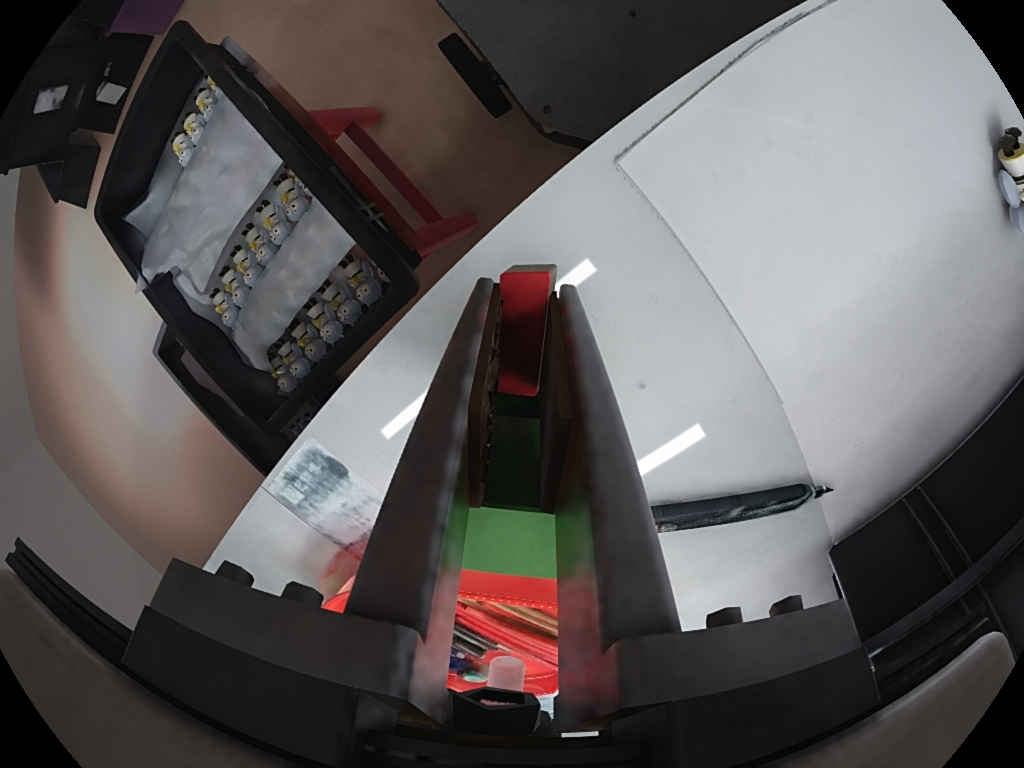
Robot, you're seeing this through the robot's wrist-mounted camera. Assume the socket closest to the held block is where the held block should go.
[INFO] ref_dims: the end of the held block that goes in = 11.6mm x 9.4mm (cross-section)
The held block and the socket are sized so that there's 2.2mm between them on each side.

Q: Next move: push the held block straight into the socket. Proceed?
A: No. Turn the held block 12 degrees counterclockwise, as seen from its tail end. Then slide it straight in.
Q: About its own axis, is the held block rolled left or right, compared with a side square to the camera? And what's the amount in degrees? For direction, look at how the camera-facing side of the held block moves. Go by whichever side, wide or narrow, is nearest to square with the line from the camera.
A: 14 degrees left
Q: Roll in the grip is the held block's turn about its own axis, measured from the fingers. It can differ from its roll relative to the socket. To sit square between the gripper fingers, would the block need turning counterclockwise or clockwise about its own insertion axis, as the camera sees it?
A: Counterclockwise
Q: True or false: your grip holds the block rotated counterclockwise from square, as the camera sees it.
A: False
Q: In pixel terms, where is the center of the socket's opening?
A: x=519, y=403
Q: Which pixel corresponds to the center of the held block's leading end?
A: x=520, y=387
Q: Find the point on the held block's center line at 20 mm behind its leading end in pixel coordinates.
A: x=524, y=319
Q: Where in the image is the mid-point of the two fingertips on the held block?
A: x=522, y=329
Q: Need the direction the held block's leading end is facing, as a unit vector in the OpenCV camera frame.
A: [-0.05, 0.85, 0.52]
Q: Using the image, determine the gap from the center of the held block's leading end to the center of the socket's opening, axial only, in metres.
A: 0.005
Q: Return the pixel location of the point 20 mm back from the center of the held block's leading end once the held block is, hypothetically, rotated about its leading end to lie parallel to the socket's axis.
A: x=524, y=319
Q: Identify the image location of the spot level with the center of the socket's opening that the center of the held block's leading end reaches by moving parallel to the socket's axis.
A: x=518, y=402
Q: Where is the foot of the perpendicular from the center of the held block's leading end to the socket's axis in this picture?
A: x=520, y=387
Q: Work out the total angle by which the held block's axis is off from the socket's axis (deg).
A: 0
